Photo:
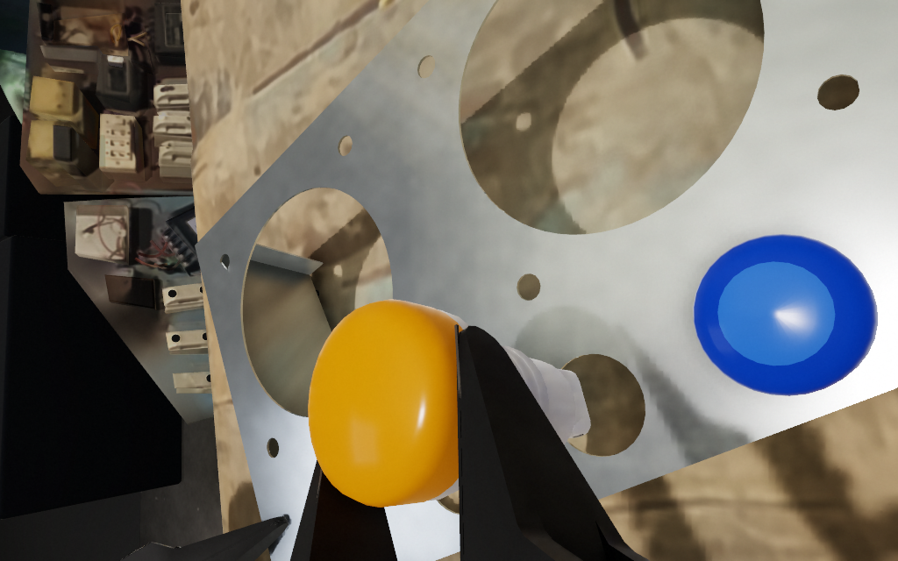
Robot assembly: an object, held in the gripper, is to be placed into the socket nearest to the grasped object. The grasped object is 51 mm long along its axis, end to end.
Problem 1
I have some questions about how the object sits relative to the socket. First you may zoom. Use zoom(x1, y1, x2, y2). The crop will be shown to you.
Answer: zoom(340, 171, 730, 561)
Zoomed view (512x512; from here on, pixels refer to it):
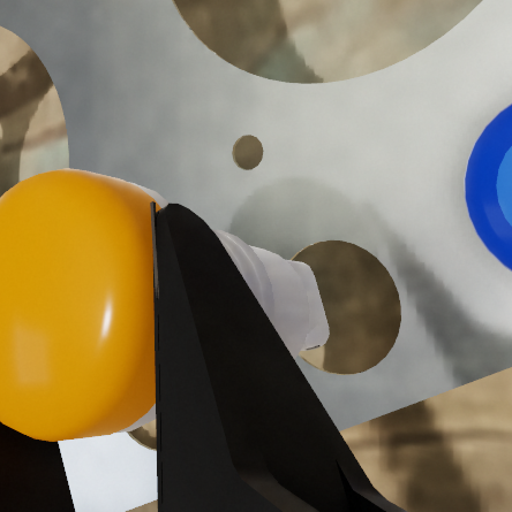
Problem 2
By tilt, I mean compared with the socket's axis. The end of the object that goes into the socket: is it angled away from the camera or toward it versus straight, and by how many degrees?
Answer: Toward the camera, 2°
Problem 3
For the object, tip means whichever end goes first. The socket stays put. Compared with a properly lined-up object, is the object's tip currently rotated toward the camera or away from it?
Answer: The tip is rotated 2° toward the camera.
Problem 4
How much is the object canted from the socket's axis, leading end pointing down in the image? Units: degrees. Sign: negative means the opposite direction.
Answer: 8
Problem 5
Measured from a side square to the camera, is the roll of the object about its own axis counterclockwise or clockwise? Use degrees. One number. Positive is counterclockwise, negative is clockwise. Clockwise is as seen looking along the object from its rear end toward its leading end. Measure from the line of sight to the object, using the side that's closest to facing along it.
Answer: 19
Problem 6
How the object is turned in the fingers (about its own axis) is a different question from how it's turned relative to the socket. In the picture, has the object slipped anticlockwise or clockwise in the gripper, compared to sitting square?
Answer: clockwise
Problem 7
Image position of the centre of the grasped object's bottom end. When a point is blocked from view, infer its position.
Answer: x=285, y=314
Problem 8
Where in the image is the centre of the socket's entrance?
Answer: x=335, y=306
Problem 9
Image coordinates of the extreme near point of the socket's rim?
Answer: x=398, y=293
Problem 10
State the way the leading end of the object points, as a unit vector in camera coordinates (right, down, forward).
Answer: [0.65, 0.19, 0.74]
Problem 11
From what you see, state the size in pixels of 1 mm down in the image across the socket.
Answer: 6.4
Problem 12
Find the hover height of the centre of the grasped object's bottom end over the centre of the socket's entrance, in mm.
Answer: 17.2 mm
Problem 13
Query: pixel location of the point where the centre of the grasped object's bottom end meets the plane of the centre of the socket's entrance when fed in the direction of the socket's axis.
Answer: x=333, y=304
